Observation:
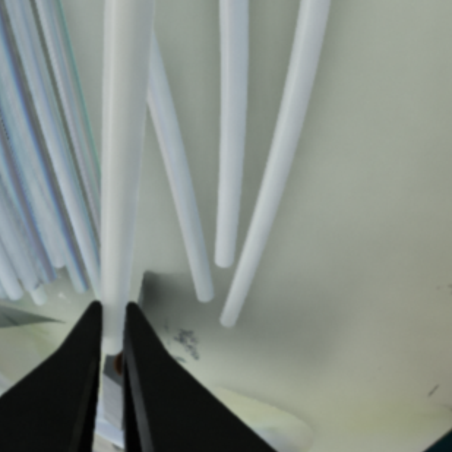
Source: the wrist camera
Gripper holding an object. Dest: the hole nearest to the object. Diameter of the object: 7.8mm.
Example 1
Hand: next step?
Shift the object 7 mm right and 6 mm away from the camera. Then slide it straight in.
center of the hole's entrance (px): x=129, y=364
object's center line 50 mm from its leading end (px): x=117, y=245
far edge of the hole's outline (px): x=130, y=351
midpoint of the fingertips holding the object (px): x=113, y=317
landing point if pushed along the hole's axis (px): x=111, y=376
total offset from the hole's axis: 9 mm
